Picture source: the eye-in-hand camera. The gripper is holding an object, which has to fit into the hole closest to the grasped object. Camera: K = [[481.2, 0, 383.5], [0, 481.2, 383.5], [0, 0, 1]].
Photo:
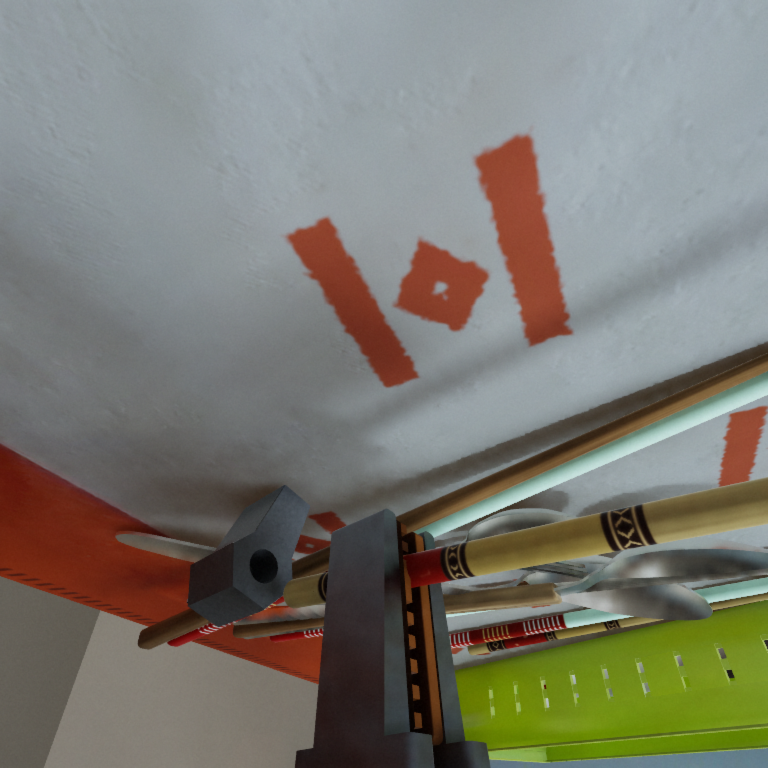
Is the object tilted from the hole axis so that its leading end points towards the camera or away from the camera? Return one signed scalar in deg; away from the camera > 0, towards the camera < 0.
-3
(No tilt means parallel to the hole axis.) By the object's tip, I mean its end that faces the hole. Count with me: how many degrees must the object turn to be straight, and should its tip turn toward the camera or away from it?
3 degrees, away from the camera.
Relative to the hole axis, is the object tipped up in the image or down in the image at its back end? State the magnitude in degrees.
down, 7°
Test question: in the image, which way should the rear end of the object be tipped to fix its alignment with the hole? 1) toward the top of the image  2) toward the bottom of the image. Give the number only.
1
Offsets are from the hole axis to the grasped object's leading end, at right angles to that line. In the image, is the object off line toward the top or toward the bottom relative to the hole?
Toward the bottom
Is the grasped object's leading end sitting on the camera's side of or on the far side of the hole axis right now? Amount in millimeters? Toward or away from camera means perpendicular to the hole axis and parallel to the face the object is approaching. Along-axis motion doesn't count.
far side, 2.0 mm
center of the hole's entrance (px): (264, 566)
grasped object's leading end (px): (291, 594)
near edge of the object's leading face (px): (281, 599)
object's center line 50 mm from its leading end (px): (466, 559)
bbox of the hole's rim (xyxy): [249, 549, 277, 583]
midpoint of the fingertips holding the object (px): (383, 536)
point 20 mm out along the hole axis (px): (314, 543)
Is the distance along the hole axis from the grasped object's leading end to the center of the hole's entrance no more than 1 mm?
no
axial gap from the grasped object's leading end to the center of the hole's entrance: 4.5 mm
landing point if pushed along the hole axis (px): (280, 598)
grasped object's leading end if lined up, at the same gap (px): (274, 561)
